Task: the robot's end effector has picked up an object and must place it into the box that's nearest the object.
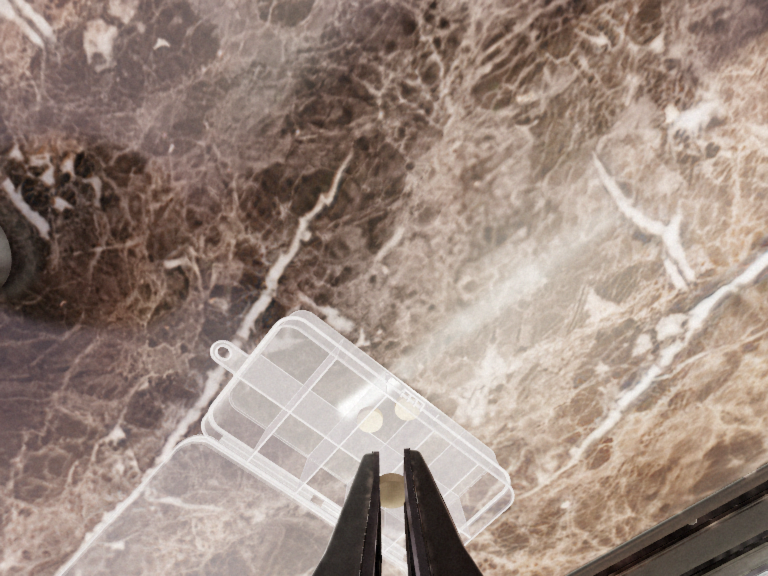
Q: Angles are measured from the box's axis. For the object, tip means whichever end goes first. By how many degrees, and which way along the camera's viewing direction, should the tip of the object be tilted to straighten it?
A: 5° away from the camera

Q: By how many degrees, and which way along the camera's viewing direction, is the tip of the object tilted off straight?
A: 5° toward the camera

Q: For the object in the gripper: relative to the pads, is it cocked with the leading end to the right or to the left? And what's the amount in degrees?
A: 0°
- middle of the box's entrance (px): (386, 438)
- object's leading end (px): (391, 482)
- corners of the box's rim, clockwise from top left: (387, 396), (433, 430), (385, 478), (340, 446)
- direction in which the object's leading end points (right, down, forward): [0.00, -0.29, 0.96]
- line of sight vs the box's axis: 41°
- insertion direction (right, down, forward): [0.00, -0.21, 0.98]
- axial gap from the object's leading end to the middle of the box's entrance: 20 mm
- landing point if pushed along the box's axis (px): (390, 438)
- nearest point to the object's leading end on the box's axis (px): (386, 482)
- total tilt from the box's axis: 5°
